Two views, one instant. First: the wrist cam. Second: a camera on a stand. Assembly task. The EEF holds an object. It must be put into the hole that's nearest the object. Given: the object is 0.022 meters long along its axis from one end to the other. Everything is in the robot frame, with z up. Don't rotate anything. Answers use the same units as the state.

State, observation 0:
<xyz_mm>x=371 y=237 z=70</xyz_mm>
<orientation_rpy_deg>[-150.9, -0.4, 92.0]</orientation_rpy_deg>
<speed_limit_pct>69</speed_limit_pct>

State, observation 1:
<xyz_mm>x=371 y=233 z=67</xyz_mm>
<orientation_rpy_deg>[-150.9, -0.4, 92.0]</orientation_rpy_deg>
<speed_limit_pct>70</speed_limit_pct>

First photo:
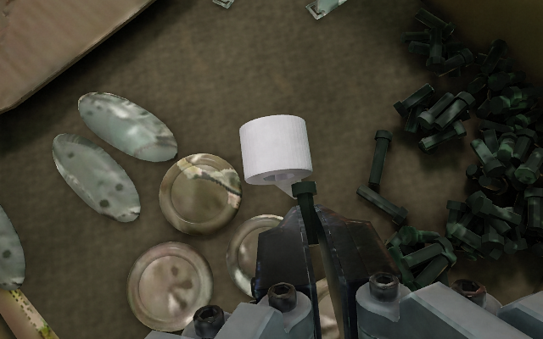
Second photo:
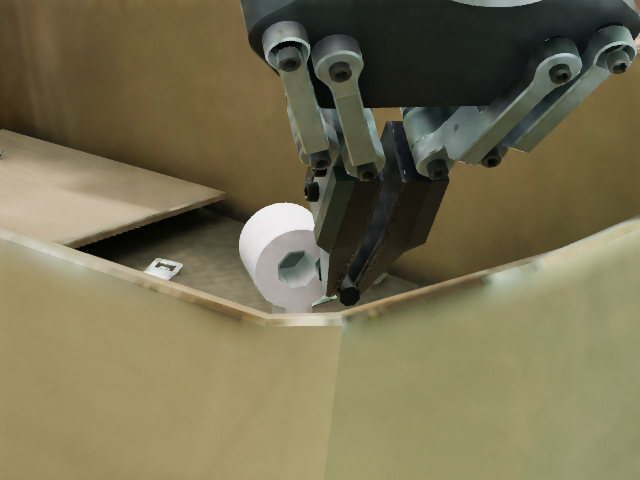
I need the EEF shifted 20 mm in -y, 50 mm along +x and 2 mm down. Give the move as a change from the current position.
x=50 y=-20 z=-2
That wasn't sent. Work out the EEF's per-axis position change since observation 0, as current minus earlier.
x=0 y=-4 z=-3
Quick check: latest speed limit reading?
70%
